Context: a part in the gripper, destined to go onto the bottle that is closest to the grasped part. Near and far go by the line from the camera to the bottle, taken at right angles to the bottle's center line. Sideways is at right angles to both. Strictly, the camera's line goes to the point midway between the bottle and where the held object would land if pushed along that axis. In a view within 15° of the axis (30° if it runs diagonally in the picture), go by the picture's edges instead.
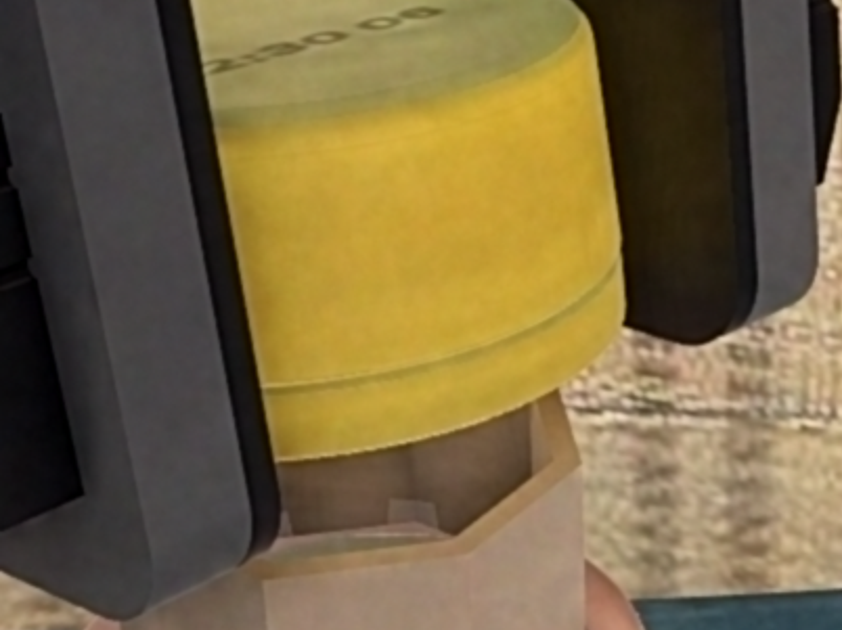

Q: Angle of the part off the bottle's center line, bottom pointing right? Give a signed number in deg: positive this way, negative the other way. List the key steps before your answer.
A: Bottom at (332, 339)
10 mm back along its center line: (303, 162)
If it were straight, that would be at (320, 173)
The difference has a component of 15.4 px left
At about 21.05 px/mm, that's 15.4 / 21.05 = 0.7 mm
Its tail end leans asin(0.7 / 10) = 4° that way, so its bottom points right
Final answer: 4
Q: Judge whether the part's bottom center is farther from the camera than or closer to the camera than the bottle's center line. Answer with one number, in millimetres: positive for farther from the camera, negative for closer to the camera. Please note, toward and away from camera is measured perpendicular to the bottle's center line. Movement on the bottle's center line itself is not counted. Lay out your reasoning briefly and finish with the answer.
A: Bottom at (332, 339), bottle at (343, 440)
Gap along the axis ≈ 5.2 mm
Pushed straight on, it lands at (339, 421)
Its miss has a component of 19.6 px farther from the camera
Scale that way ≈ 10.25 px/mm
Offset = 19.6 / 10.25 = 1.9 mm
Final answer: 1.9
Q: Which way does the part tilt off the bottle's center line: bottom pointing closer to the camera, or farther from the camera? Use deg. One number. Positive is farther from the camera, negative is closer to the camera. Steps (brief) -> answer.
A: Bottom at (332, 339)
10 mm back along its center line: (303, 162)
If it were straight, that would be at (320, 173)
The difference has a component of 15.1 px farther from the camera
At about 9.16 px/mm, that's 15.1 / 9.16 = 1.6 mm
Its tail end leans asin(1.6 / 10) = 9° that way, so its bottom points closer to the camera
Final answer: -9
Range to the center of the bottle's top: 14.2 cm
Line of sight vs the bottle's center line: 56°
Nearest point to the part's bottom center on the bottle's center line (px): (337, 358)
